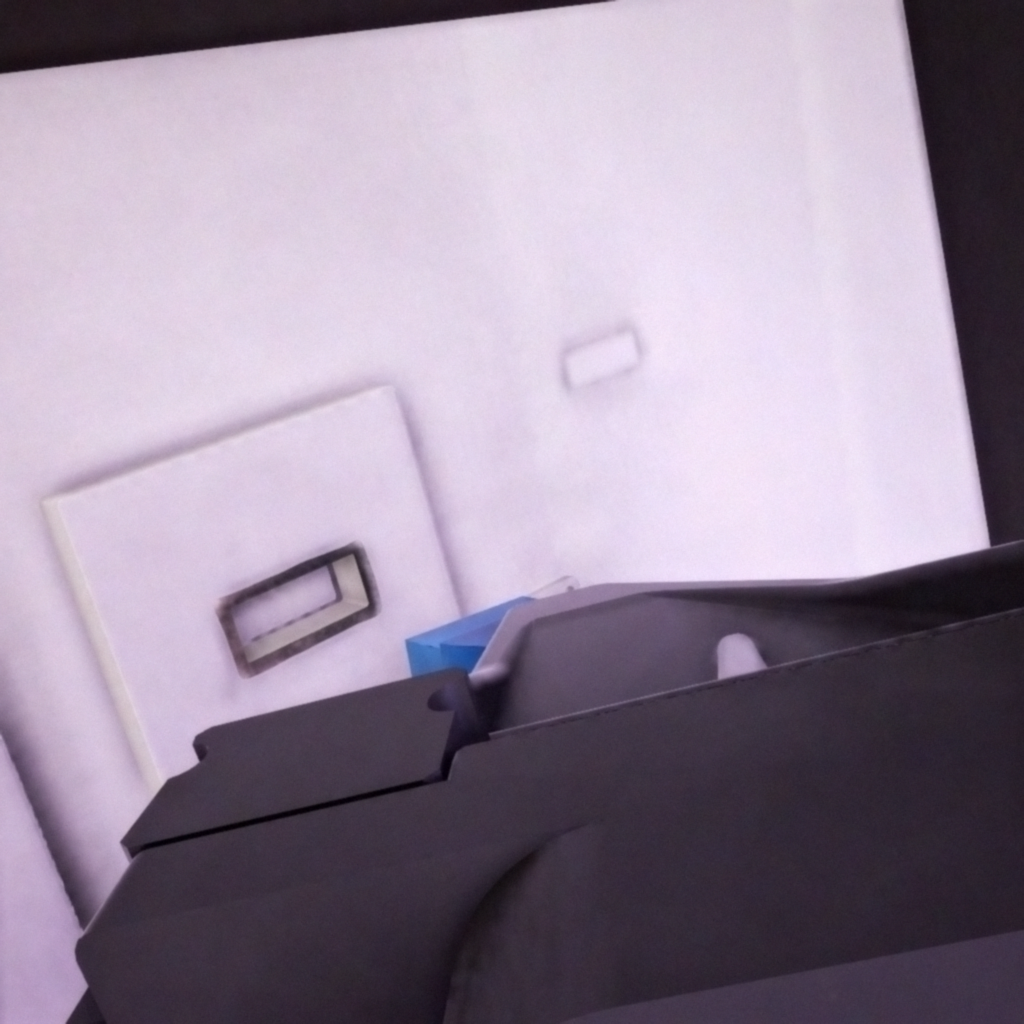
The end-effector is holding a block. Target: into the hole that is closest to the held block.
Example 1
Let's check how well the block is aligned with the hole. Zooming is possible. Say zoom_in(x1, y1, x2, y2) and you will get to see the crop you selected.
zoom_in(150, 430, 610, 890)
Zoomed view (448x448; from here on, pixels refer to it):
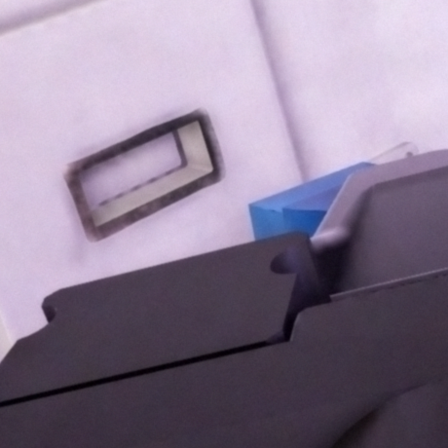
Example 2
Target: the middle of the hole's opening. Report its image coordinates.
(149,172)
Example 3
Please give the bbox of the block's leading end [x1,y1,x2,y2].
[247, 161, 371, 254]
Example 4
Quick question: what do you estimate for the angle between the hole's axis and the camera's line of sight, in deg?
28
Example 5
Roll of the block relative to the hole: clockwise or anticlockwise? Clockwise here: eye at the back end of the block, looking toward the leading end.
Clockwise
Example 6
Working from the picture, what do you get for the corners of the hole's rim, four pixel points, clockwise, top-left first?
(76,173), (200,118), (216,171), (96,229)
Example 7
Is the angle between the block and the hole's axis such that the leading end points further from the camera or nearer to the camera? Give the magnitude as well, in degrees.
1° nearer
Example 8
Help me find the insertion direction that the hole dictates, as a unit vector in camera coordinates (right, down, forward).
[-0.61, -0.04, 0.79]
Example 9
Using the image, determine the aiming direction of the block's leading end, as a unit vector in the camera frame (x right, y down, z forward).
[-0.61, -0.05, 0.79]
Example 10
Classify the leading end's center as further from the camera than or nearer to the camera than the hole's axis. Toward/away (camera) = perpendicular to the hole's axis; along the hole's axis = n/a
Further
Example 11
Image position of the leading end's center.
(312,206)
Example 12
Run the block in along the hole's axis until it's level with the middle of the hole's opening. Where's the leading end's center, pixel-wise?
(206,182)
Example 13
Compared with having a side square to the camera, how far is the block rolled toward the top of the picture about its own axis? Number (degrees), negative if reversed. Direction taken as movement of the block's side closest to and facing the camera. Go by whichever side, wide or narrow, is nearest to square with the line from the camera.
-29
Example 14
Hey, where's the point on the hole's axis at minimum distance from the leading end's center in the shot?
(250,195)
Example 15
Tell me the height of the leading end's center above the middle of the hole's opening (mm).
26.9
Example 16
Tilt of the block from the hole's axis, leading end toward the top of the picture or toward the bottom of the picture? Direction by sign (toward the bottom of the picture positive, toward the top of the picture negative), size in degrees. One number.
0
